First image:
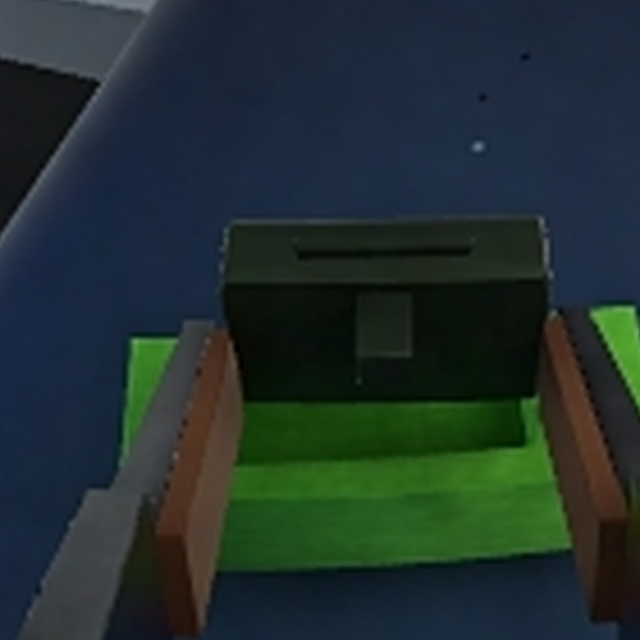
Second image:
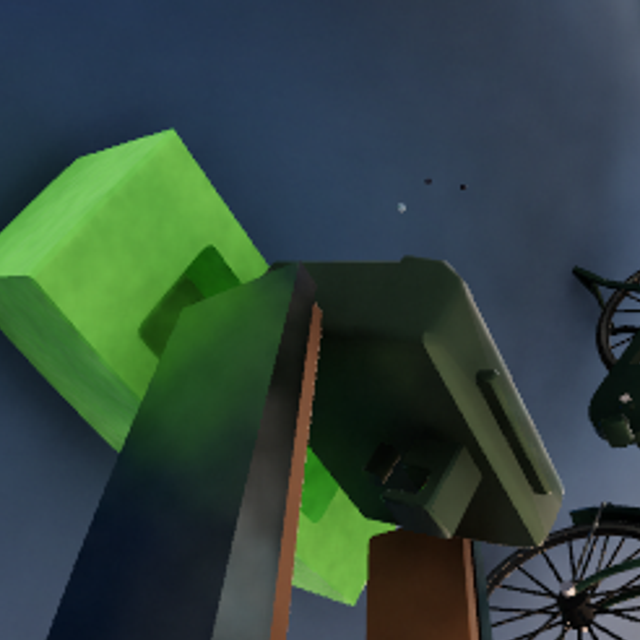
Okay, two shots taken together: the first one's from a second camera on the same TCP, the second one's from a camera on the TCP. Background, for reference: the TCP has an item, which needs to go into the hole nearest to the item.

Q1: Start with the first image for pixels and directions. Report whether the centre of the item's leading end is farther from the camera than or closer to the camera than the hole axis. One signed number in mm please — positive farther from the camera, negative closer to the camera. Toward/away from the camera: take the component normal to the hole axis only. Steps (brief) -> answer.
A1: The first image: leading end at [389, 366], hole at [376, 407]
The second image: leading end at [321, 400], hole at [265, 396]
Let g be the gap along the axis, d the offset away from the first image's camera, and s the offset to the right in the first image
s ≈ 2.3 mm
In the first image it looks 6.0 mm out along the axis: 0.48 g + 0.88 d - 0.01 s = 6.0
In the second image it looks -0.4 mm across the axis (down is positive): -0.83 d + 0.56 s = -0.4
Solving: g = 8.8 mm, d = 2.0 mm
Final answer: 2.0
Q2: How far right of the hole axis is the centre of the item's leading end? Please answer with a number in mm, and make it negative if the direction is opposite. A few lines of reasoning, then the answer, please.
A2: Leading end at [389, 366], hole at [376, 407]
Gap along the axis ≈ 8.8 mm
Pushed straight in, it lands at [391, 395]
Its miss has a component of 15.1 px right
Scale that way ≈ 6.63 px/mm
Offset = 15.1 / 6.63 = 2.3 mm
Final answer: 2.3
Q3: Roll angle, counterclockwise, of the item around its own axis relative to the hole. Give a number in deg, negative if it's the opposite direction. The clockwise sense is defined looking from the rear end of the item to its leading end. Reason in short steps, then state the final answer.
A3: Across its leading end, its midline runs from [244, 366] to [535, 361]
Matched to the hole, that would run from [244, 373] to [534, 354]
So it's rolled about 3° clockwise
Final answer: -3
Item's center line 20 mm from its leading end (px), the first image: [386, 289]
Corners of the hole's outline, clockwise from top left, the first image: [224, 366], [523, 346], [538, 445], [221, 466]
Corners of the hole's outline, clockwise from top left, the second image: [210, 240], [365, 441], [316, 526], [134, 331]
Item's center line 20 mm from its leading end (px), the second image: [436, 413]
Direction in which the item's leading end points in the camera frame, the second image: [-0.79, 0.08, 0.61]
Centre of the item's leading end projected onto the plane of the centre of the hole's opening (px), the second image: [280, 395]
